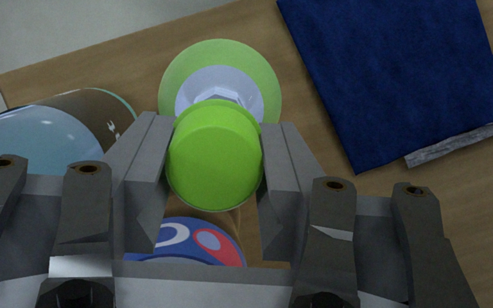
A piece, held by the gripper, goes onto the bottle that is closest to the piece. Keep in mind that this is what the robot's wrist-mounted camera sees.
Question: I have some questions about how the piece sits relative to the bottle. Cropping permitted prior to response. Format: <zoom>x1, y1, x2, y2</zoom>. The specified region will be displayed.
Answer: <zoom>110, 50, 300, 240</zoom>
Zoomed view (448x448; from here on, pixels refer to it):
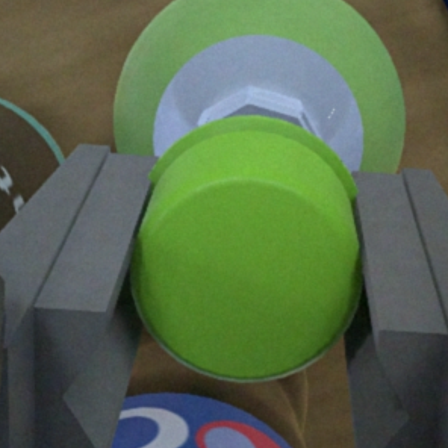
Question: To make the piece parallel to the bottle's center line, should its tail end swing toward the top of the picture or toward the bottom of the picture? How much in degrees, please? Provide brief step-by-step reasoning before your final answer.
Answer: Leading end at [250, 225]
20 mm back along its center line: [247, 274]
If it were straight, that would be at [248, 257]
The difference has a component of 17.9 px toward the bottom of the picture
At about 7.51 px/mm, that's 17.9 / 7.51 = 2.4 mm
Its tail end leans asin(2.4 / 20) = 7° that way, so its leading end points toward the top of the picture
Answer: 7° up
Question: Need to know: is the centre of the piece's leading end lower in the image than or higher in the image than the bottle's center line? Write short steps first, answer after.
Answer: Leading end at [250, 225], bottle at [256, 169]
Gap along the axis ≈ 42.4 mm
Pushed straight on, it lands at [254, 178]
Its miss has a component of 8.9 px toward the bottom of the picture
Scale that way ≈ 5.43 px/mm
Offset = 8.9 / 5.43 = 1.6 mm
Answer: Lower
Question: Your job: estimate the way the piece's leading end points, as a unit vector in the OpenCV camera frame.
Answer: [-0.03, -0.34, 0.94]
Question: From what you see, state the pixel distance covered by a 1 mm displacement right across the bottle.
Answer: 5.5
